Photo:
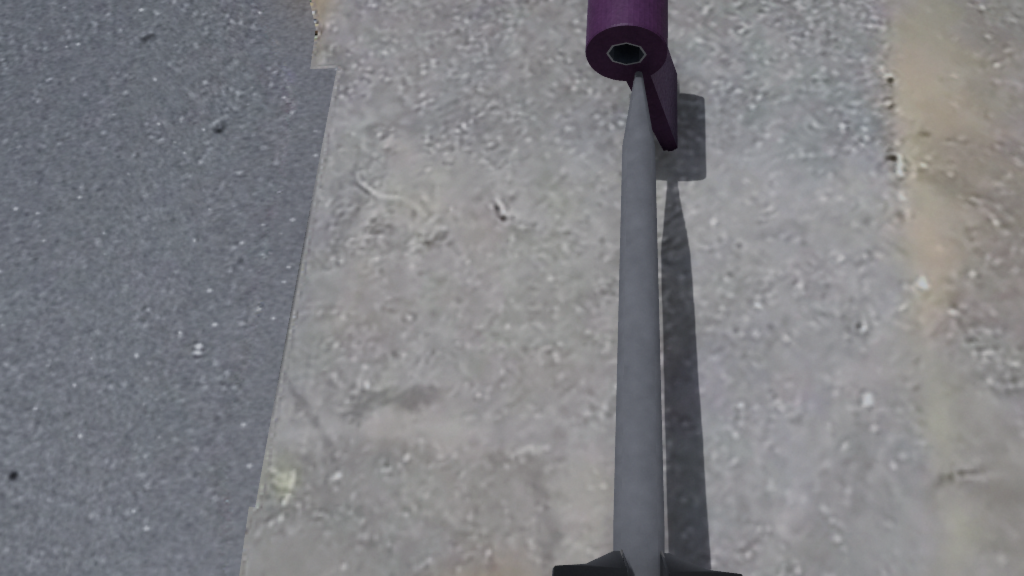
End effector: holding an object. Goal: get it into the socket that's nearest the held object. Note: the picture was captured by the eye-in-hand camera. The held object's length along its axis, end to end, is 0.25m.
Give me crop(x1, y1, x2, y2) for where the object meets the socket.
crop(560, 0, 720, 160)
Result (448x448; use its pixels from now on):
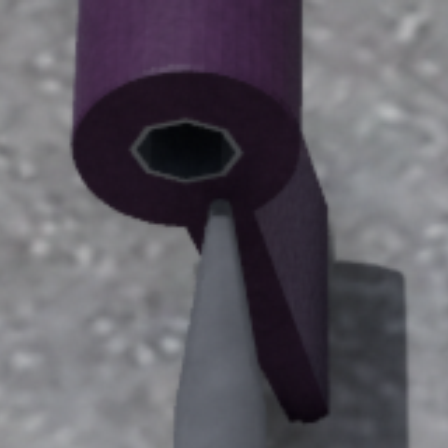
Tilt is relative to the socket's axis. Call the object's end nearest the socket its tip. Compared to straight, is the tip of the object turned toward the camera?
No
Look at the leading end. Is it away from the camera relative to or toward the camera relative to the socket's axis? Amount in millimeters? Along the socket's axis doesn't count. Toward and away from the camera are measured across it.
Away, 6.4 mm
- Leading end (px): (220, 206)
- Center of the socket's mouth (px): (186, 151)
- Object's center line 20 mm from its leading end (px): (219, 367)
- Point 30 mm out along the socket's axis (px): (179, 413)
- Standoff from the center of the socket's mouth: 0.9 mm
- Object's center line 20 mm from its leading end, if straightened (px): (217, 377)
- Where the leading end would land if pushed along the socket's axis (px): (220, 199)
